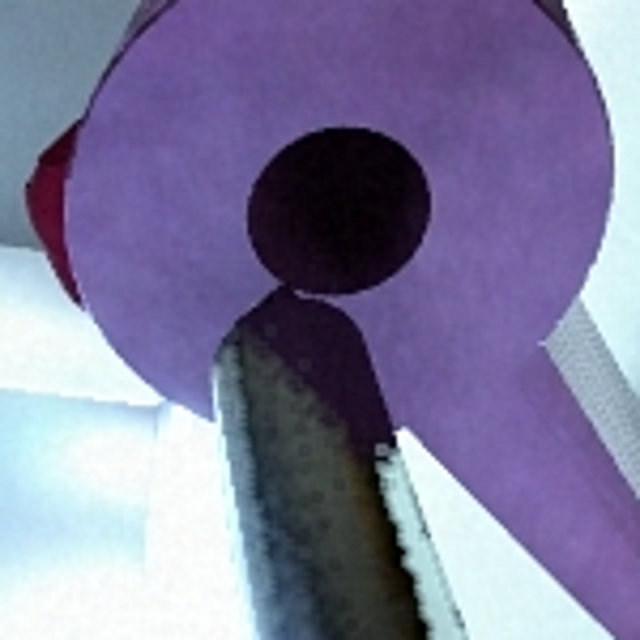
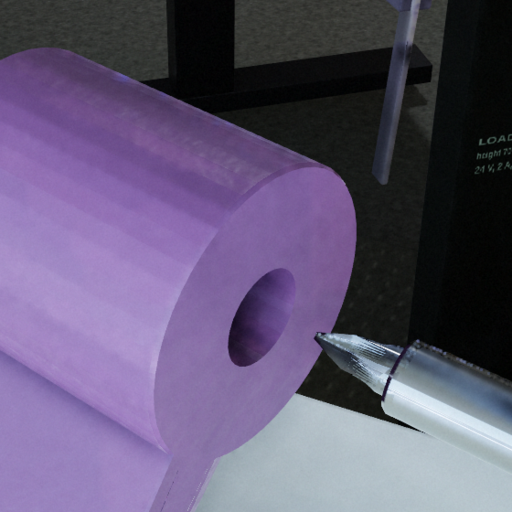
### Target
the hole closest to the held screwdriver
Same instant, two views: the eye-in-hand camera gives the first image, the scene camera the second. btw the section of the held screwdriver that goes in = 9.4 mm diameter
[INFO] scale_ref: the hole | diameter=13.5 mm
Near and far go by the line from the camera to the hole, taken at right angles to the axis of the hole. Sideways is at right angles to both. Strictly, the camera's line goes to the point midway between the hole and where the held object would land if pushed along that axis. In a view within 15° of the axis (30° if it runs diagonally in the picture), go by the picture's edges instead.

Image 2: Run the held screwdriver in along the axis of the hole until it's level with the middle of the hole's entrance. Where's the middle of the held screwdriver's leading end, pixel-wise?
[252, 302]
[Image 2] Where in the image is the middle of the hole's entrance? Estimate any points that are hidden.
[262, 317]
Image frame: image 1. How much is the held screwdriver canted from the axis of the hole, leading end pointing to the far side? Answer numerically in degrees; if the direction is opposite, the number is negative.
6
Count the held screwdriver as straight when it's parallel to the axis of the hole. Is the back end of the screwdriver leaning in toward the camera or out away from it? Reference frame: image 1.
toward
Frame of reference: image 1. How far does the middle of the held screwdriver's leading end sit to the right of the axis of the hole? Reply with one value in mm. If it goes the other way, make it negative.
-4.2
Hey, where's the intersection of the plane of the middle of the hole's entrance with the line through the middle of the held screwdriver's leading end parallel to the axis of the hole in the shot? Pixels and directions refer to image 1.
[281, 228]
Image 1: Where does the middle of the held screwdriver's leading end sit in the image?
[276, 294]
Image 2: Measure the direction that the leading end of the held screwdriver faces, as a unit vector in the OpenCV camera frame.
[-0.86, -0.40, 0.33]
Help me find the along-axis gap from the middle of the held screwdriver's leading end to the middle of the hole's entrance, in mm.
9.6 mm
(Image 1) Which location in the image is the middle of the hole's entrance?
[338, 214]
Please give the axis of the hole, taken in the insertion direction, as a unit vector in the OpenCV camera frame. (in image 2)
[-0.79, -0.41, 0.46]
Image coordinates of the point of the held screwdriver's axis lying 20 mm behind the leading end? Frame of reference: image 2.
[469, 407]
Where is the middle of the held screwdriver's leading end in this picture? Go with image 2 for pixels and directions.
[316, 335]
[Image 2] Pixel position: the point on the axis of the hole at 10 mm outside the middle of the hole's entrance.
[327, 352]
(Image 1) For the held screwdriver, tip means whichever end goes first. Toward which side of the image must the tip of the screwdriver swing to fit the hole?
Right
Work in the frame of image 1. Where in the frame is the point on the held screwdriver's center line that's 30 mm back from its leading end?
[330, 552]
